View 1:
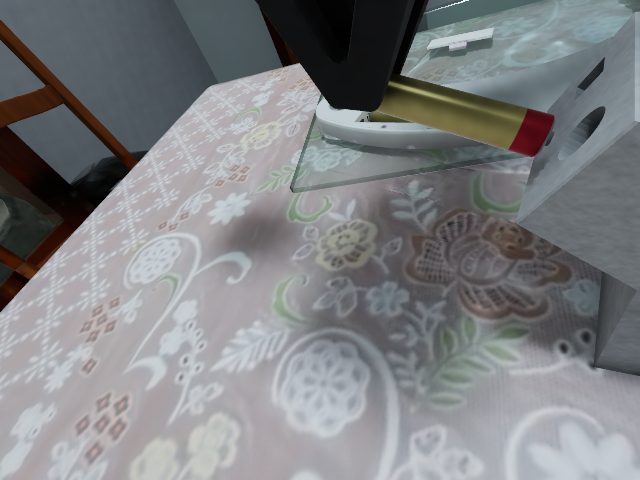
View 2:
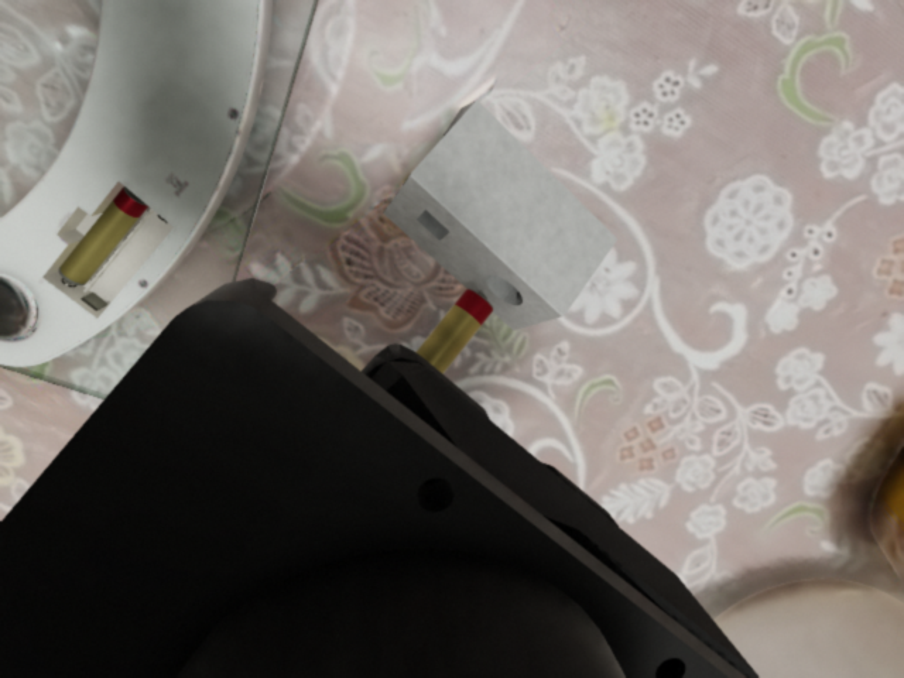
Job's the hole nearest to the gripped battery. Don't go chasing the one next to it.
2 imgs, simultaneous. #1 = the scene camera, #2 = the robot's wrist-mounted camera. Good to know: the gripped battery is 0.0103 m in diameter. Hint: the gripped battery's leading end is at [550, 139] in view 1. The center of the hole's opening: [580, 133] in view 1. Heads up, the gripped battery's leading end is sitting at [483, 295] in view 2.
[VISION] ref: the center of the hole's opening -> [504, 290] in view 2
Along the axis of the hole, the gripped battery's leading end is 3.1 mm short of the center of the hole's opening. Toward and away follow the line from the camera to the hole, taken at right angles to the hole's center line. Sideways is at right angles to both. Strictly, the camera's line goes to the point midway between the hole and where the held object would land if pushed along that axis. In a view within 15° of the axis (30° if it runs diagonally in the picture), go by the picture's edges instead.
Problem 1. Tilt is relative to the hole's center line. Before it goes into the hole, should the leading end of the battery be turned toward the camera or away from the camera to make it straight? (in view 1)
away

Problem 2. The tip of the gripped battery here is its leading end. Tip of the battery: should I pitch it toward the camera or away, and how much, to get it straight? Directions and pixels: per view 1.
Away, 4°

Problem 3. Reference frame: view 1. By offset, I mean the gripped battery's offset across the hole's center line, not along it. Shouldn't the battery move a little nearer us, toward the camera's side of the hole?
Yes

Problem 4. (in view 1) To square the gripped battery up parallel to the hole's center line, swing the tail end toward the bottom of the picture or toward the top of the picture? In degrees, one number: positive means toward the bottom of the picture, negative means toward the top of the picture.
-11
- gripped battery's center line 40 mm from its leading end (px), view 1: [393, 95]
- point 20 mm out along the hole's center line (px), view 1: [497, 92]
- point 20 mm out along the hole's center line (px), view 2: [464, 343]
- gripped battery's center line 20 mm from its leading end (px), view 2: [441, 348]
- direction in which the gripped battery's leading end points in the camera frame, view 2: [0.62, -0.78, 0.11]
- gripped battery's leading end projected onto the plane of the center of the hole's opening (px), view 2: [489, 287]
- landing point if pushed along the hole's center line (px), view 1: [562, 145]
